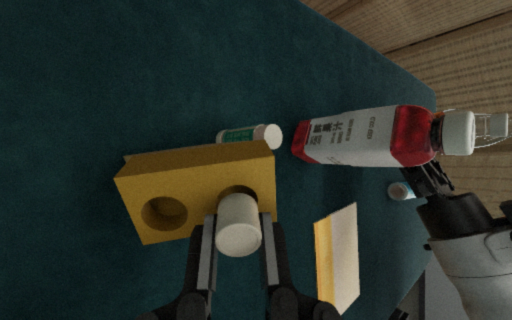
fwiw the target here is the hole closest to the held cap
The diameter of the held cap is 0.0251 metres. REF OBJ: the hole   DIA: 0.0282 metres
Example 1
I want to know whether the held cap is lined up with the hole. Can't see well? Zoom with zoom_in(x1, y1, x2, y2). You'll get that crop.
zoom_in(200, 140, 300, 240)
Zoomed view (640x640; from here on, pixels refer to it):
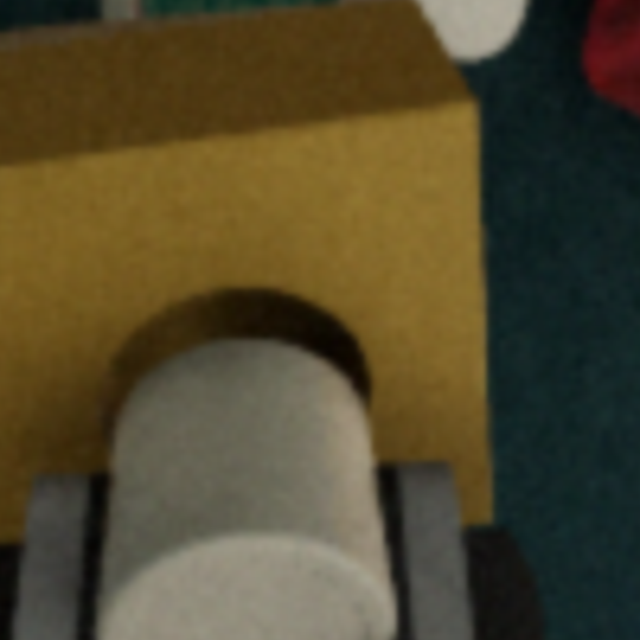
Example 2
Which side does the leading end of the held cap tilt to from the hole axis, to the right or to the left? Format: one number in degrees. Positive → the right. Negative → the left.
4
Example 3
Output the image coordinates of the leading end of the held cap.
(241, 440)
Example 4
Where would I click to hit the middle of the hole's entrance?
(236, 402)
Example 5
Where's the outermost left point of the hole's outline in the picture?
(99, 424)
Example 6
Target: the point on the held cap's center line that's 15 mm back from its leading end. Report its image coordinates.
(244, 552)
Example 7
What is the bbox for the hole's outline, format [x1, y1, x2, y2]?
[98, 288, 371, 508]
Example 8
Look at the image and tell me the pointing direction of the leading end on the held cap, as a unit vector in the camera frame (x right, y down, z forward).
[-0.10, -0.46, 0.88]
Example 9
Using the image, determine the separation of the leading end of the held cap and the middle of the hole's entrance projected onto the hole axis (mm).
6
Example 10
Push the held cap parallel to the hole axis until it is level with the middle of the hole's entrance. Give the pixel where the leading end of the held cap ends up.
(236, 401)
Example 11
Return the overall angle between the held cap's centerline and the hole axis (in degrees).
4
